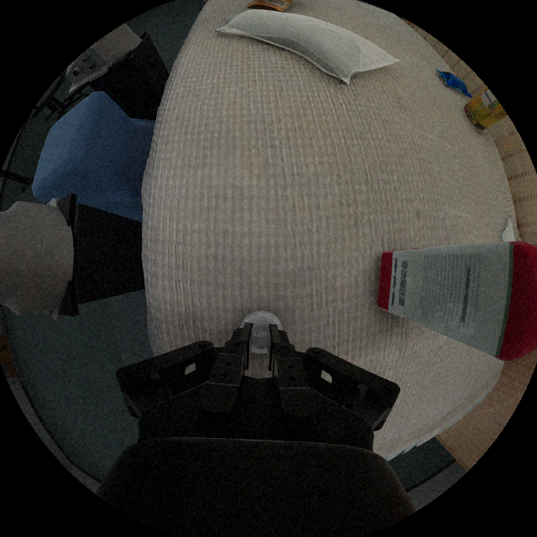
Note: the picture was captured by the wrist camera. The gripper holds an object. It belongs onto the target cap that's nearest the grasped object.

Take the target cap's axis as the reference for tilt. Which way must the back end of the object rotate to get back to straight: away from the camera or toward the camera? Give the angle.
Toward the camera, 9°
